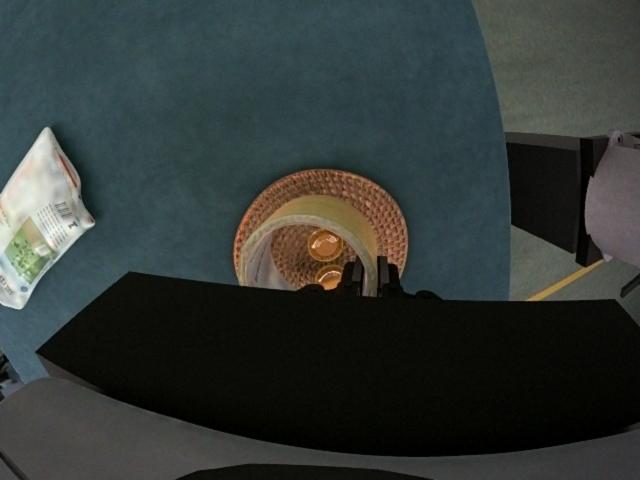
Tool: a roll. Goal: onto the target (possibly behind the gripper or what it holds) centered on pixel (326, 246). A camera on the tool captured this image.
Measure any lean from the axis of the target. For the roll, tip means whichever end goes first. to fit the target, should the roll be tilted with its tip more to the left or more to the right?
left

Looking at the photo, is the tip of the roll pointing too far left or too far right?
It's pointing too far right.

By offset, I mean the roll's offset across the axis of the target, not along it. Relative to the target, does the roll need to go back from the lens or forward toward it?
Back from the lens, 5.6 mm.

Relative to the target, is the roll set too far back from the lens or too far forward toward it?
Too far forward toward the lens, 5.6 mm.

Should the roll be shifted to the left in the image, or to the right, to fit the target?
It should be shifted to the right.

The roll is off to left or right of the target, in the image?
Left

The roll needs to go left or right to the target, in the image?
Right
